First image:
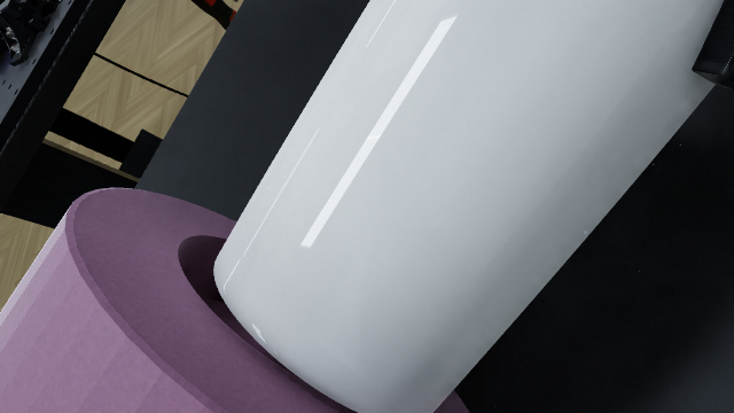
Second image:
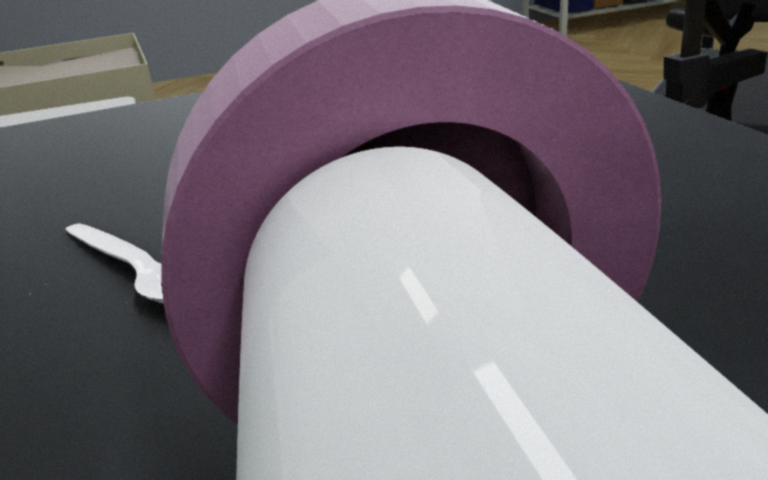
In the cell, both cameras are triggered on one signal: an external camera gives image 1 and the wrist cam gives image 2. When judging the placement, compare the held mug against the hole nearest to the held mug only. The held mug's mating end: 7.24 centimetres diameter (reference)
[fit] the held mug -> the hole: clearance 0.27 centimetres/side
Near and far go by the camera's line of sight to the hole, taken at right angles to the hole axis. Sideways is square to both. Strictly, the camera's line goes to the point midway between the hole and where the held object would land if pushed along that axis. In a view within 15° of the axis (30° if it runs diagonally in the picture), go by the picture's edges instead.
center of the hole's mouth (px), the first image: (302, 312)
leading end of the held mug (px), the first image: (323, 331)
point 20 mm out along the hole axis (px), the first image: (341, 255)
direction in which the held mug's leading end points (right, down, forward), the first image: [-0.58, 0.81, 0.04]
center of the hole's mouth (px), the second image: (429, 272)
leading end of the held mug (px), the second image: (385, 277)
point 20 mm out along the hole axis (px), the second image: (454, 314)
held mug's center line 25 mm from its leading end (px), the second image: (412, 334)
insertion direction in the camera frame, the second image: [-0.24, -0.44, 0.87]
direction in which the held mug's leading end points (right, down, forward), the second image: [-0.22, -0.45, 0.86]
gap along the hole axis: 1.6 mm
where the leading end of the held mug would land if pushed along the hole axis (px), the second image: (384, 274)
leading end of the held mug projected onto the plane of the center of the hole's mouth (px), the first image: (320, 336)
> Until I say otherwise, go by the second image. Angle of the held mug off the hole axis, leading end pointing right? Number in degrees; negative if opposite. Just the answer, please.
1
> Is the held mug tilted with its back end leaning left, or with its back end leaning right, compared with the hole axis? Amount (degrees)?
1 degree left
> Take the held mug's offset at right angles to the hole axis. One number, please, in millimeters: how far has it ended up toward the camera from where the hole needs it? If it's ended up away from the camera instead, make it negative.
+5.9 mm
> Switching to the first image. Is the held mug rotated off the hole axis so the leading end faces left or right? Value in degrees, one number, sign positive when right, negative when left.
-1
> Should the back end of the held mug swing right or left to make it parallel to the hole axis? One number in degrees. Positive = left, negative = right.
1
